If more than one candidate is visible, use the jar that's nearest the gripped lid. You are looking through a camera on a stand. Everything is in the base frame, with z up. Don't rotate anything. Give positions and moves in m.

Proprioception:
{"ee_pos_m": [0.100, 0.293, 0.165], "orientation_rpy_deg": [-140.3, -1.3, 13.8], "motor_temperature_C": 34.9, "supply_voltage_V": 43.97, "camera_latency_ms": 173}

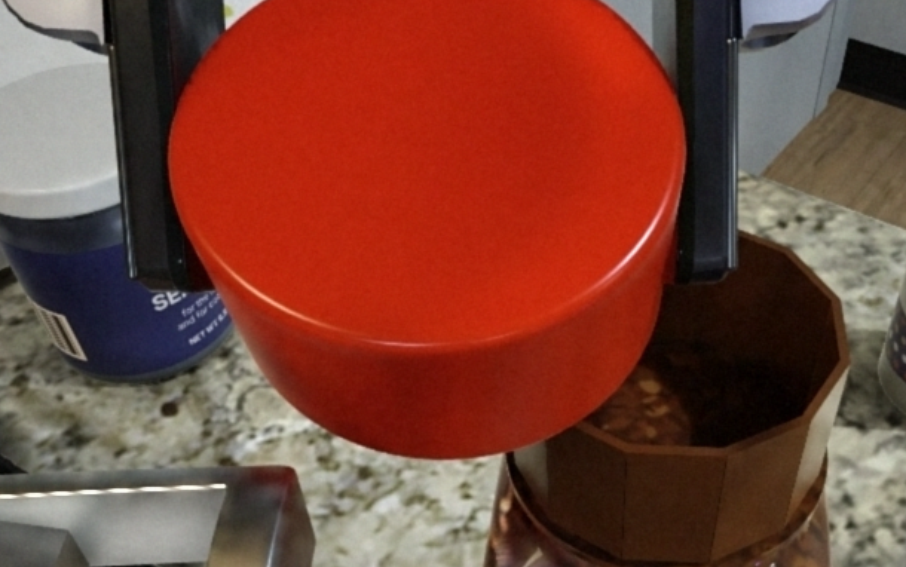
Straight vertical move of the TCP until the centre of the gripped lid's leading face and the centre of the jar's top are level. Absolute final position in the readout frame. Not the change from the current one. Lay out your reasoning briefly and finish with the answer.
Now at [0.100, 0.293, 0.165]
Move by [0.000, 0.000, -0.013]
x: 0.100 + 0.000 = 0.100
y: 0.293 + 0.000 = 0.293
z: 0.165 - 0.013 = 0.152
So: [0.100, 0.293, 0.152]
